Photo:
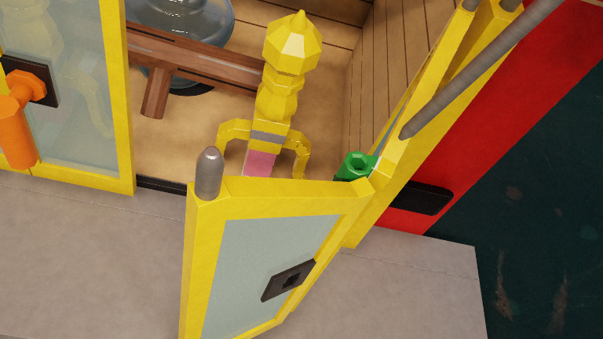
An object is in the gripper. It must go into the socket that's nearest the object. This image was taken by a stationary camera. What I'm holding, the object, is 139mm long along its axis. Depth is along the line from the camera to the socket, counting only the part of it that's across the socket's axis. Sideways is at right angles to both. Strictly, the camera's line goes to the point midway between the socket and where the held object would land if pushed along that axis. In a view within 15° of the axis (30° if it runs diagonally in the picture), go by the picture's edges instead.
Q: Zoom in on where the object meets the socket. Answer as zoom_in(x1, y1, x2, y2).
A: zoom_in(320, 30, 510, 220)
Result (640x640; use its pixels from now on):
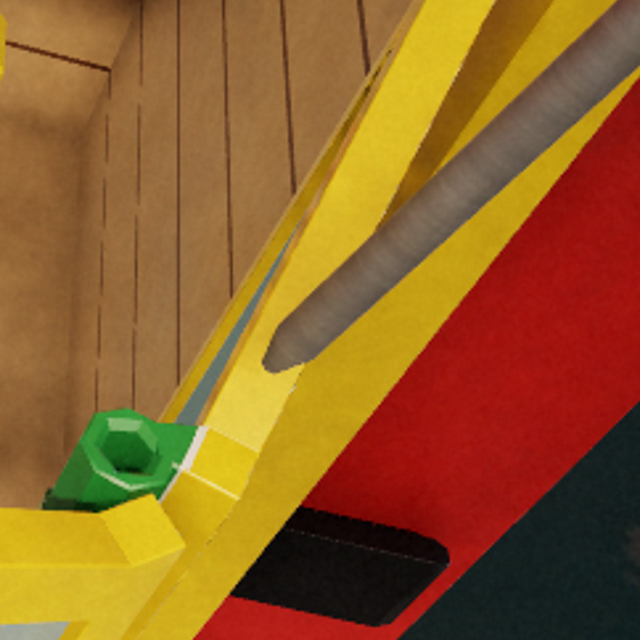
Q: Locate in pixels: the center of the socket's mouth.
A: [129, 447]
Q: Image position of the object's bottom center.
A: [268, 367]
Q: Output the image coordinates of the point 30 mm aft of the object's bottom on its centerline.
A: [525, 128]
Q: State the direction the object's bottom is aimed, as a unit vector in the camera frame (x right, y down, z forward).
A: [-0.41, 0.48, 0.78]
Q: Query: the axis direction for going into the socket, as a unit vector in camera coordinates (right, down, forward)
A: [-0.24, 0.56, 0.80]
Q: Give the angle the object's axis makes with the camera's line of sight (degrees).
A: 50°
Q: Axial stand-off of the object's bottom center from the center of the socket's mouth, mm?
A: 15.7 mm
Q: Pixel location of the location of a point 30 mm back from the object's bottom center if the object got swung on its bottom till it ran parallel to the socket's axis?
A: [453, 92]
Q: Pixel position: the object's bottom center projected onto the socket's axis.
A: [194, 338]
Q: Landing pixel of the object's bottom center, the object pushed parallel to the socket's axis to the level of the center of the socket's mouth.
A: [197, 473]
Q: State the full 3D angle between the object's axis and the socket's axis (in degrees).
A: 11°
